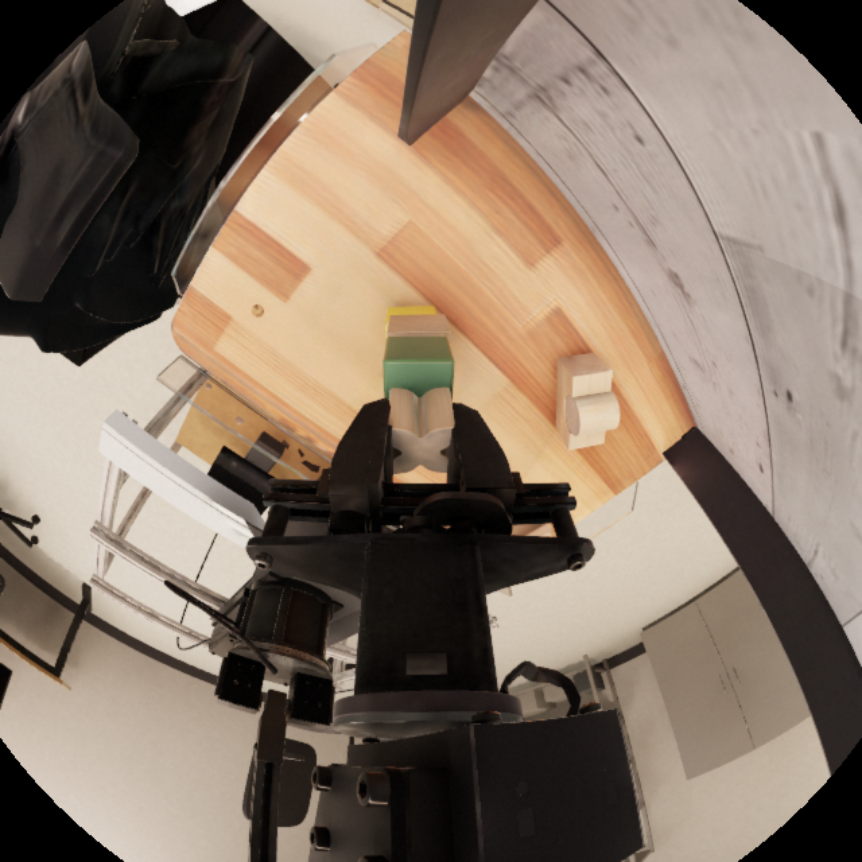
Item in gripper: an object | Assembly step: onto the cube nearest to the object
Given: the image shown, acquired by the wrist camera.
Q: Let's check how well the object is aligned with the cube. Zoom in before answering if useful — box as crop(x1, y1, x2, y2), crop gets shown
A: crop(320, 320, 460, 460)
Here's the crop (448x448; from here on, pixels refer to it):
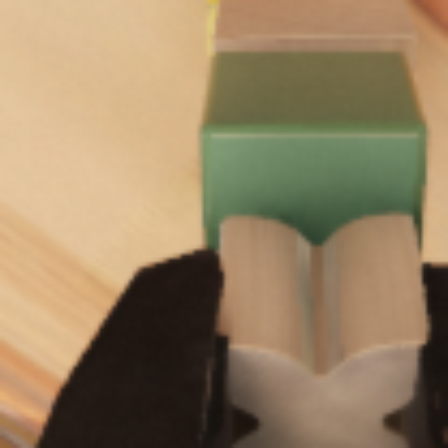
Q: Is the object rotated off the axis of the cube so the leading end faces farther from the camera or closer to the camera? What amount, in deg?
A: closer, 8 degrees
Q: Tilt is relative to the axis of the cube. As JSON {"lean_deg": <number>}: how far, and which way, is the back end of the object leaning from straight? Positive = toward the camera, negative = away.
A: {"lean_deg": -8}
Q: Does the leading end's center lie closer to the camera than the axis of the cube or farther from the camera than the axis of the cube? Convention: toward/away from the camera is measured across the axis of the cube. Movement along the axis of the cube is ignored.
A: farther
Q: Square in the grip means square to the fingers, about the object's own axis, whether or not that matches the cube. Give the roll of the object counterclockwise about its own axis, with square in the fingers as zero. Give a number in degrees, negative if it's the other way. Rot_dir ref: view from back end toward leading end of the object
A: +2
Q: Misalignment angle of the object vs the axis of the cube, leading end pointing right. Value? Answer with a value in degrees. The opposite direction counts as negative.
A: +1
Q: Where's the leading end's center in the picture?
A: (315, 287)
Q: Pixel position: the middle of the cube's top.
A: (313, 229)
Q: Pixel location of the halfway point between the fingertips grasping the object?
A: (318, 332)
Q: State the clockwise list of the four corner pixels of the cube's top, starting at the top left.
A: (197, 127), (430, 126), (418, 322), (207, 324)
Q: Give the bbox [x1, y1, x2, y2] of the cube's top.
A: [197, 126, 430, 324]
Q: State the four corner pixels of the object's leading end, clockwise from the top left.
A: (216, 214), (414, 211), (406, 352), (227, 356)
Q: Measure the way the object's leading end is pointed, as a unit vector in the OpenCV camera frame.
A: [-0.04, -0.68, 0.73]
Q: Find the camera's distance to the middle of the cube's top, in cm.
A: 15.0 cm
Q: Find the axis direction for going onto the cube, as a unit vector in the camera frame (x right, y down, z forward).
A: [-0.06, -0.58, 0.82]
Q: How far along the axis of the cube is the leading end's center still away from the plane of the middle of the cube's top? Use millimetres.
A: 2.5 mm
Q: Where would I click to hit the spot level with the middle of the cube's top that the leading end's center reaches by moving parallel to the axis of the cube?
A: (315, 277)
